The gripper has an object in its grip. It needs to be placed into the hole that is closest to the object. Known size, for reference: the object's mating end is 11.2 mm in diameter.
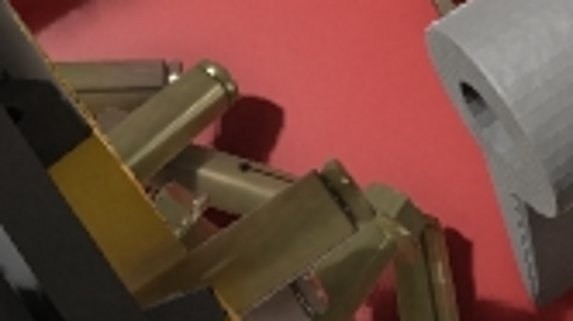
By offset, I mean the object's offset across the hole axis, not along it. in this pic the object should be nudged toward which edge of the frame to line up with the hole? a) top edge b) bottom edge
b
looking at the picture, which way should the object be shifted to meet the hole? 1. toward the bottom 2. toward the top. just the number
1
